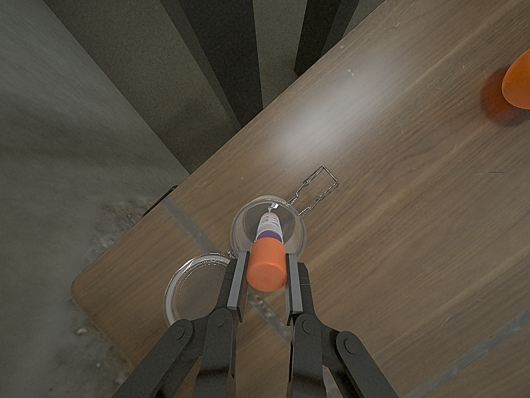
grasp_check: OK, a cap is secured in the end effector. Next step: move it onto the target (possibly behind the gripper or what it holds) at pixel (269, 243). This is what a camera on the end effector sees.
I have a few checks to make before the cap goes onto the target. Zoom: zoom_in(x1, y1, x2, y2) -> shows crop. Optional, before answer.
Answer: zoom_in(220, 200, 320, 300)
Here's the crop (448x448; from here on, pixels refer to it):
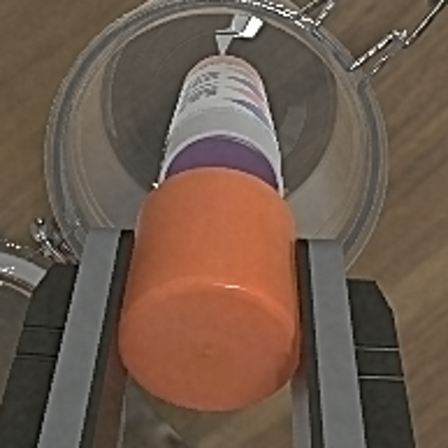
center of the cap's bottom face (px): [215, 230]
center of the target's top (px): [220, 193]
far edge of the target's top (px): [218, 255]
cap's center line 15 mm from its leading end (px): [211, 298]
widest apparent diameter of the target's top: 127 px
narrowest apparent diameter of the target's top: 123 px
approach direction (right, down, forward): [0.03, -0.07, 1.00]
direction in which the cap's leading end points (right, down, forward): [0.06, -0.43, 0.90]
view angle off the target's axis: 19°
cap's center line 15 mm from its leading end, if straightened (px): [214, 267]
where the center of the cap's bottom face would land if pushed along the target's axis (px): [217, 193]
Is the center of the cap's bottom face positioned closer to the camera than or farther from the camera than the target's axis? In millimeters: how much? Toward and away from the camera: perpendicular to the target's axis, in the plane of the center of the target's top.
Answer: 0.1 mm farther
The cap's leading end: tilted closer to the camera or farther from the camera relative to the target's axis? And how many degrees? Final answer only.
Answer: 22° closer
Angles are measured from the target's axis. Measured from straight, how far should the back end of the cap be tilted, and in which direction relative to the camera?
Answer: 22°, toward the camera
